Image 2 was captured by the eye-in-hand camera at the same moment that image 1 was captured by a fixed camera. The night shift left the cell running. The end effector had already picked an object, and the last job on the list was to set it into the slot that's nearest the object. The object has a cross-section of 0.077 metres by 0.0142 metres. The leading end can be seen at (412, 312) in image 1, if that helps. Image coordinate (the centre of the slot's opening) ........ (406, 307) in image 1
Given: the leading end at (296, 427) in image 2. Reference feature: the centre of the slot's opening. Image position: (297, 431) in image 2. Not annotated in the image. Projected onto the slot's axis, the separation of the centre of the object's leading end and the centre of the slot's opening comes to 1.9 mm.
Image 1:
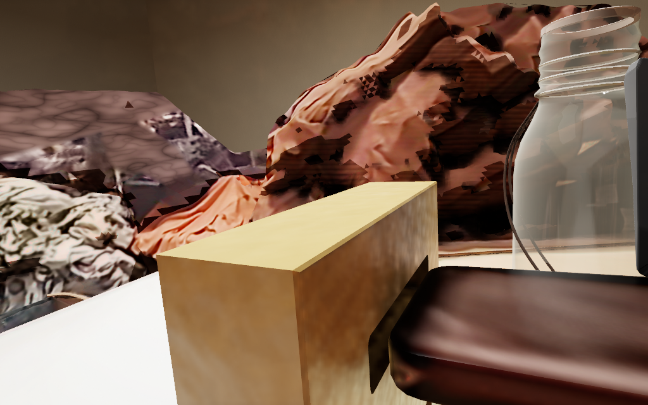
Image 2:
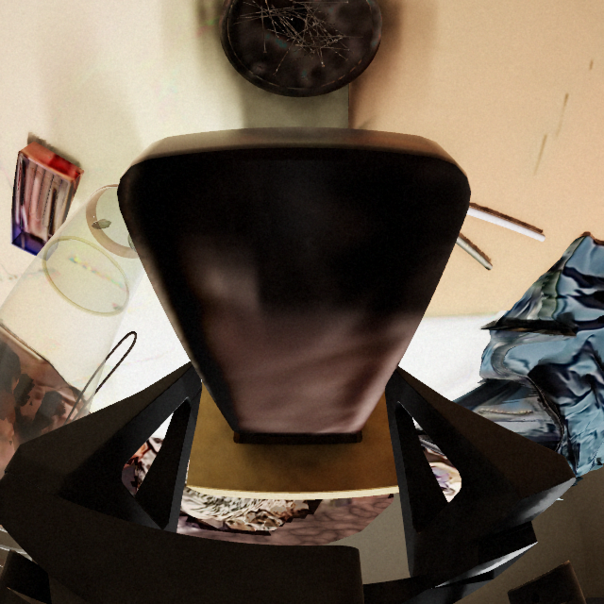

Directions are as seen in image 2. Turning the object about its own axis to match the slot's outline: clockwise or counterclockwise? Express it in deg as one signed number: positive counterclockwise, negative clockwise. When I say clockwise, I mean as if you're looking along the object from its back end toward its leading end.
0.5
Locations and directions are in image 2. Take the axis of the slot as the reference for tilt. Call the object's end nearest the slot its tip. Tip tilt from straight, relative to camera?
1.8° away from the camera.
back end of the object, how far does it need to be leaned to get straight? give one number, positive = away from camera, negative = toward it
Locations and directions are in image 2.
+1.8°
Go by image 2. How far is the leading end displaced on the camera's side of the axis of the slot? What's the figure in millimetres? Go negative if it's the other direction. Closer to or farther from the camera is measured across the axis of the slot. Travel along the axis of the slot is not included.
-2
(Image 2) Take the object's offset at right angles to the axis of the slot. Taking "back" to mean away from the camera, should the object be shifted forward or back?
forward
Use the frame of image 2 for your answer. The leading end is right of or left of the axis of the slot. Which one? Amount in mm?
1 mm left
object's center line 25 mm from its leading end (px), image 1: (485, 321)
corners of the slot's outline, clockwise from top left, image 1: (428, 253), (429, 289), (370, 398), (367, 339)
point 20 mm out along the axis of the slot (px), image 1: (463, 315)
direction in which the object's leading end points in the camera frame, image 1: [-0.89, 0.02, 0.46]
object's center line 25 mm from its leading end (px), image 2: (296, 414)
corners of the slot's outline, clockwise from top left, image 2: (235, 417), (360, 416), (362, 442), (232, 443)
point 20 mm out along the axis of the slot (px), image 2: (297, 420)
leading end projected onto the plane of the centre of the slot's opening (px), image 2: (296, 428)
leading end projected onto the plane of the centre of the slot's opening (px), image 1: (407, 311)
